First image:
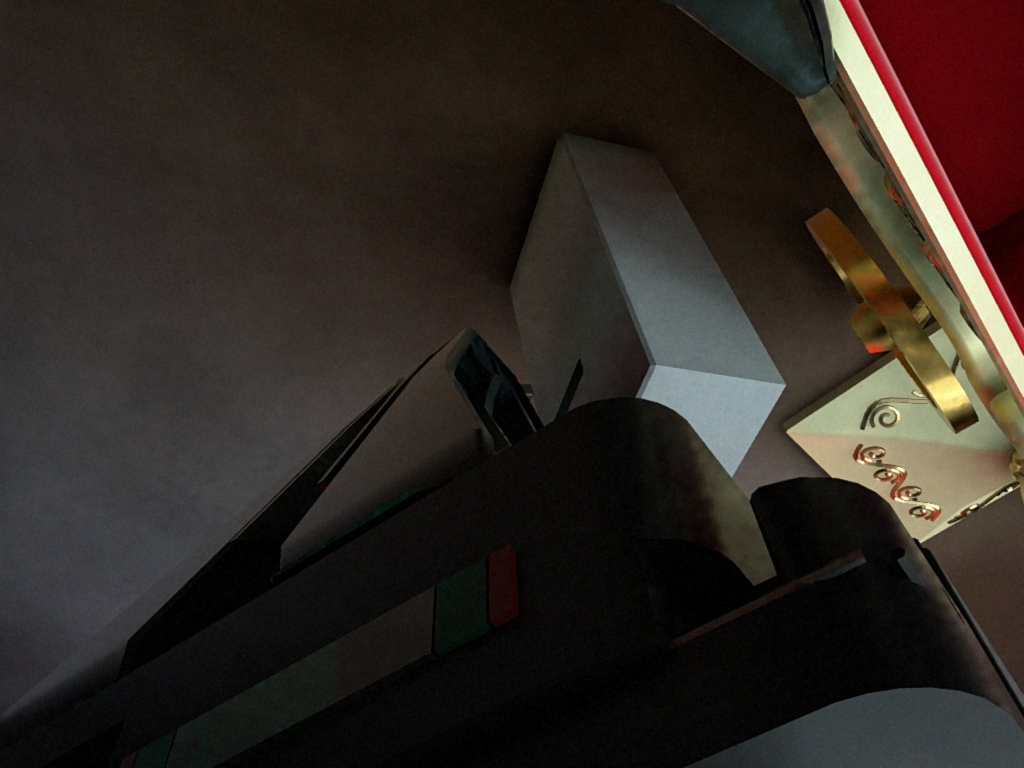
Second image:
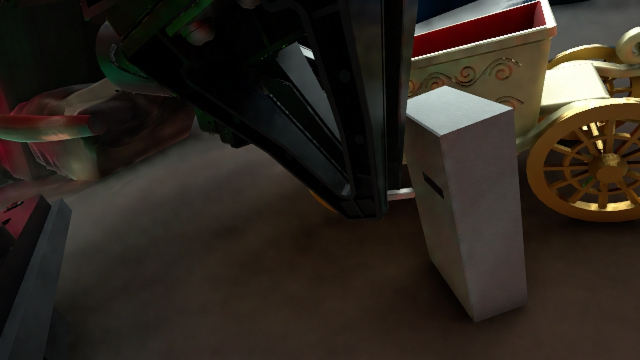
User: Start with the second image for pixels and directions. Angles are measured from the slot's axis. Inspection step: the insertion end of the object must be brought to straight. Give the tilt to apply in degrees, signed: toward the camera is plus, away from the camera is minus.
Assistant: 5.3°

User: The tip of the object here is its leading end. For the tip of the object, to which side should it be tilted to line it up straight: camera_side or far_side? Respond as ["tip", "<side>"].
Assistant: ["tip", "camera_side"]

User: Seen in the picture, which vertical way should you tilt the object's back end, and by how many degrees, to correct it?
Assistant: Down, 13.3°

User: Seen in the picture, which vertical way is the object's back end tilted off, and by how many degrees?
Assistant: Up, 13.3°

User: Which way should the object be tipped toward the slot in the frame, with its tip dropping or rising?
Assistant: rising
